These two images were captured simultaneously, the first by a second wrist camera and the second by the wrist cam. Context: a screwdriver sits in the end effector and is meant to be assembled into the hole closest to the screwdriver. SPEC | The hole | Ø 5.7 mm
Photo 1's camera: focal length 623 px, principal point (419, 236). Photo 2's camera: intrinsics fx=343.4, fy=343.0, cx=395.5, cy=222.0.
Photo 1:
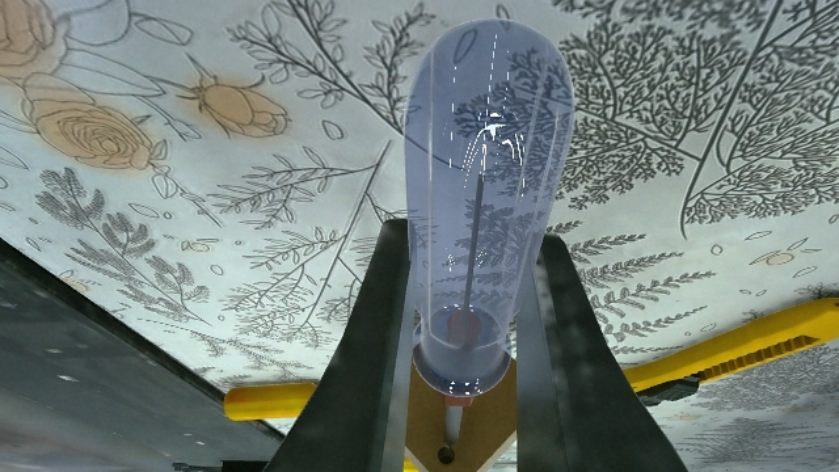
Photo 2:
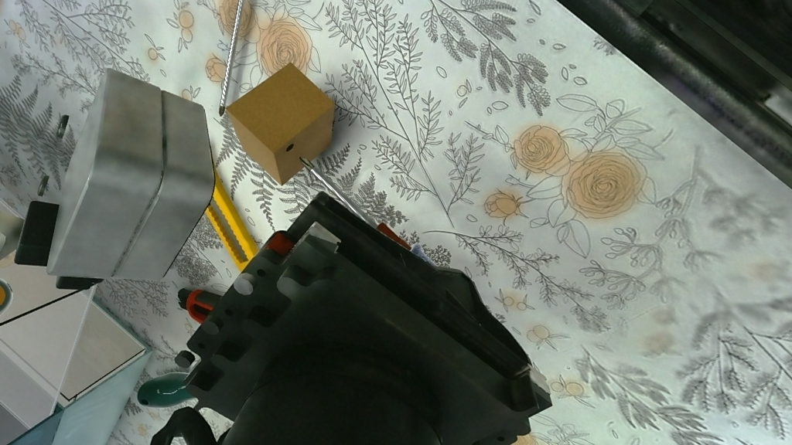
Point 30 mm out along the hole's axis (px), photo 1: (445, 437)
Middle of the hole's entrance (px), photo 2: (290, 147)
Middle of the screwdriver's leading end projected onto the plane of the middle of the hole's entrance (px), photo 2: (291, 149)
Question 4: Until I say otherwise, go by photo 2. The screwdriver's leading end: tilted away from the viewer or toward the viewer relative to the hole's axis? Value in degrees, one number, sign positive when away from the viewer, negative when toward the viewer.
-4
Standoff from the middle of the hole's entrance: 6.6 mm
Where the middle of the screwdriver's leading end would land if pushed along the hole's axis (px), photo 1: (450, 448)
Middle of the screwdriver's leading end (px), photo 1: (450, 445)
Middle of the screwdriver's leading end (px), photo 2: (299, 157)
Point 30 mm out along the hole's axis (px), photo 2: (329, 184)
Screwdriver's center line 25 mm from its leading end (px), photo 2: (332, 188)
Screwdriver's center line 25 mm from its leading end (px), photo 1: (452, 423)
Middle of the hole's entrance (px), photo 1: (446, 455)
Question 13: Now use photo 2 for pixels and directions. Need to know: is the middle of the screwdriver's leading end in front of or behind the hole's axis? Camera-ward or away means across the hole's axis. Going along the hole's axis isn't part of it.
Behind
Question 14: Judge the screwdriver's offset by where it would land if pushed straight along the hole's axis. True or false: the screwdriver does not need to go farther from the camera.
True
